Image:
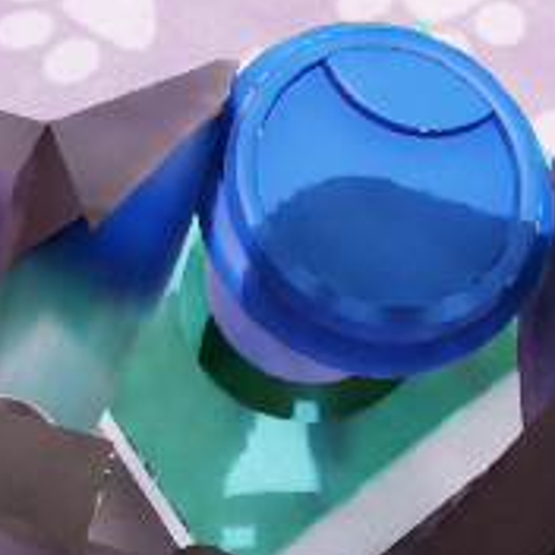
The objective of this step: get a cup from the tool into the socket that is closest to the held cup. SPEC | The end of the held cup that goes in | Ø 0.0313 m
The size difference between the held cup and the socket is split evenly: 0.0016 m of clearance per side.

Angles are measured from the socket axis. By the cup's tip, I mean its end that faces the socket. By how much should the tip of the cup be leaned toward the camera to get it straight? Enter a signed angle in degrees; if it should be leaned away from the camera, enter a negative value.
9°
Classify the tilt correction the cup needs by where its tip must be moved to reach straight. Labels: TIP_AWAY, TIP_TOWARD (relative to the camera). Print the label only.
TIP_TOWARD
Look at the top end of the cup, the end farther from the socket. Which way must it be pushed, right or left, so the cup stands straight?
Left
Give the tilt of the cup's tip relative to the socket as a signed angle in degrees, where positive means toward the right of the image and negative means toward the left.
-12°
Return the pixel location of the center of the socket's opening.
[306, 292]
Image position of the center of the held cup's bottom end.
[305, 279]
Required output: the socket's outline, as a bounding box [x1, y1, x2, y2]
[180, 178, 434, 421]
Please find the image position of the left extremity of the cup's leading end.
[203, 280]
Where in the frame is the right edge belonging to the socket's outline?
[435, 285]
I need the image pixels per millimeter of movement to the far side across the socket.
7.1
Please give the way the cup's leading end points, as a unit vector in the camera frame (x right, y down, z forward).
[-0.15, 0.44, 0.88]
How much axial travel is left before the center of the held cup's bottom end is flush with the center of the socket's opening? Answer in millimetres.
4.6 mm
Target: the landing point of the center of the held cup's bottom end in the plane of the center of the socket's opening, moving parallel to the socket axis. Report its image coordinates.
[306, 293]
